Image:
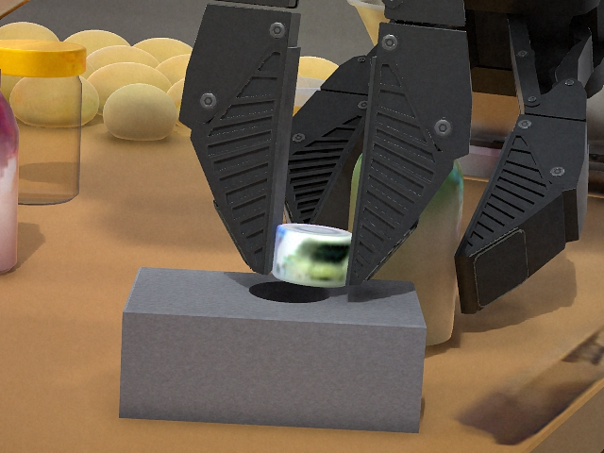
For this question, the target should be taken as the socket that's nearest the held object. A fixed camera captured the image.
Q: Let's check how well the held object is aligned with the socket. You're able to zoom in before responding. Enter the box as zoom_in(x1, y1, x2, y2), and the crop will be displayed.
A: zoom_in(180, 140, 400, 360)
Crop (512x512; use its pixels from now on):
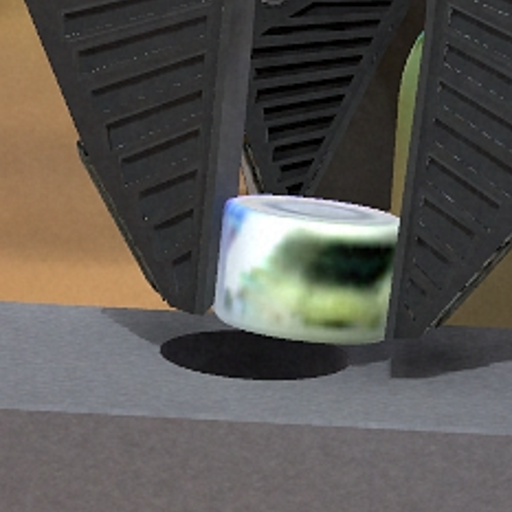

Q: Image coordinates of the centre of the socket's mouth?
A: (255, 354)

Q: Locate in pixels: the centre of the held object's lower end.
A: (302, 327)

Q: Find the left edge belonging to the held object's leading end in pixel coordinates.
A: (210, 316)

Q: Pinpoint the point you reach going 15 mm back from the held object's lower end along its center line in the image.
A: (316, 209)

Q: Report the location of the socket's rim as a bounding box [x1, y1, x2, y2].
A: [159, 330, 351, 380]

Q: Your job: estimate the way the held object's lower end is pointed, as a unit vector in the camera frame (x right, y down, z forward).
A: [-0.12, 0.98, 0.13]

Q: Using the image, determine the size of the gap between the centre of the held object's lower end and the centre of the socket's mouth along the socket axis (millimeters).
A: 2.9 mm

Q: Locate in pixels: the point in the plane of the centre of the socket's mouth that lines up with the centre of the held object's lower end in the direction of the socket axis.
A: (300, 349)

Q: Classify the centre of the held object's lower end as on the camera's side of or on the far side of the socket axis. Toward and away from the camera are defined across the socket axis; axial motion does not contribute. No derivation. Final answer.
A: Far side

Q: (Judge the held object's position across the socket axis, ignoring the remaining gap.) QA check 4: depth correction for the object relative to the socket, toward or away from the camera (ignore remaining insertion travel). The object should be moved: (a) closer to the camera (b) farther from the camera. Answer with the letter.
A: a

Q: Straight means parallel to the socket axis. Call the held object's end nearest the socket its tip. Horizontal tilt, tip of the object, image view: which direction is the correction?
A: Right

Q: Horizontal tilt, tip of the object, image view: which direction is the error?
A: Left

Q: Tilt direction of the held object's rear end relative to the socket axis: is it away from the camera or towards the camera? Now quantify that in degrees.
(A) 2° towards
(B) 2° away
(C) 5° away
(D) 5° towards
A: C

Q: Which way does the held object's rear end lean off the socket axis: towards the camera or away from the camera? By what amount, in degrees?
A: Away, 5°
